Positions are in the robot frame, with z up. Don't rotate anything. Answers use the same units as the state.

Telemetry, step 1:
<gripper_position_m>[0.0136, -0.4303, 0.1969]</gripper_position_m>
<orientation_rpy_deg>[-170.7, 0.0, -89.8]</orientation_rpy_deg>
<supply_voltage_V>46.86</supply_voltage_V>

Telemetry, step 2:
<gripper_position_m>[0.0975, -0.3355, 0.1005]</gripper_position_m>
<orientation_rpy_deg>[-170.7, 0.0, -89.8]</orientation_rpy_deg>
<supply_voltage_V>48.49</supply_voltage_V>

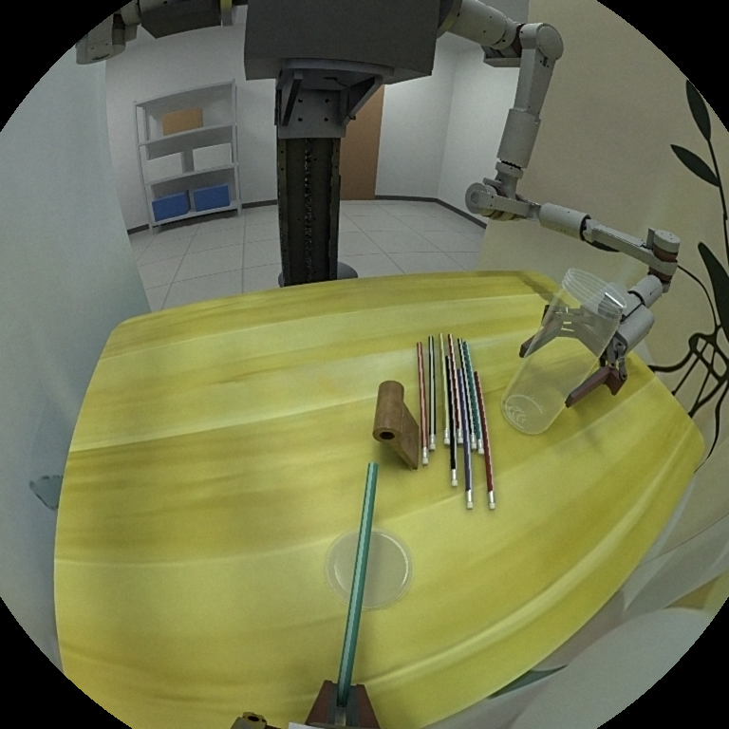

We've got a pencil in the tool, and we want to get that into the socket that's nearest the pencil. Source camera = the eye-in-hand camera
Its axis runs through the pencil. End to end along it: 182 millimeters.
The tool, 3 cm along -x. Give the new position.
[0.0675, -0.3355, 0.1005]
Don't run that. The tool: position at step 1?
[0.0136, -0.4303, 0.1969]
